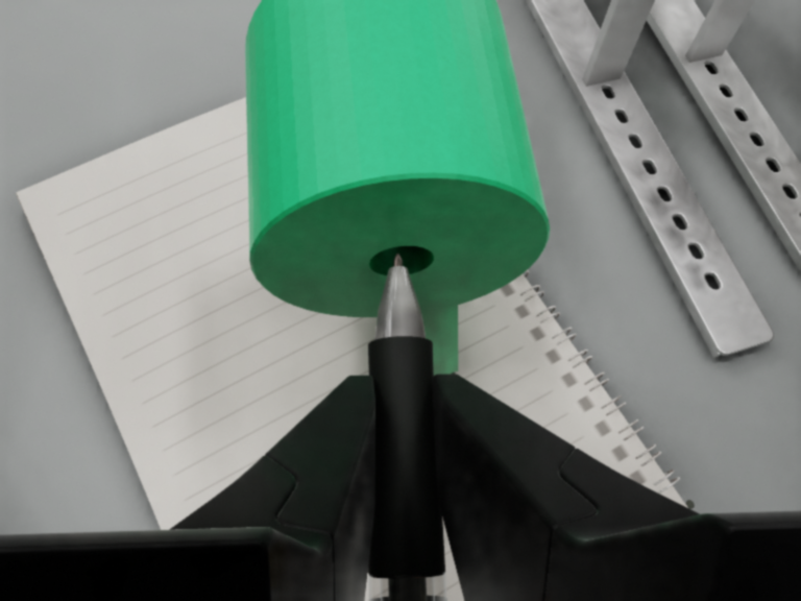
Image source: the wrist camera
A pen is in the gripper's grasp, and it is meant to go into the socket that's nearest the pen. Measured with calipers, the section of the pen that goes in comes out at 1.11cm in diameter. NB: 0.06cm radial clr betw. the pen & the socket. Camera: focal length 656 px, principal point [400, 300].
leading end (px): [397, 253]
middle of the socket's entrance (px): [401, 261]
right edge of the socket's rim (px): [434, 257]
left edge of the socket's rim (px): [369, 265]
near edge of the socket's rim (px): [399, 246]
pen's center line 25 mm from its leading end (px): [401, 392]
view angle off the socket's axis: 63°
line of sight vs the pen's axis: 68°
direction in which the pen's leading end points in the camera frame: [-0.03, -0.95, 0.31]
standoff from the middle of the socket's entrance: 1 mm
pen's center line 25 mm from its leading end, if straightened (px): [414, 388]
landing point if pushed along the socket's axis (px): [397, 248]

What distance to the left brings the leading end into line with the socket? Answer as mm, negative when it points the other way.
-1

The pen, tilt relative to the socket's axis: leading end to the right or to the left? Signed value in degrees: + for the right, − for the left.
5

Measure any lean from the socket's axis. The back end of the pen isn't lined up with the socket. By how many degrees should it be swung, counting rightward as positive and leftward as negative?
+5°

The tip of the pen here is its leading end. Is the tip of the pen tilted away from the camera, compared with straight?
No

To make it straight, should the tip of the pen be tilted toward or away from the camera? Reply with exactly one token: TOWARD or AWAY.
AWAY

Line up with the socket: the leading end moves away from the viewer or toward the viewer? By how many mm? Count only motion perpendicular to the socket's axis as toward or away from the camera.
5 mm away

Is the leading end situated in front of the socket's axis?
yes
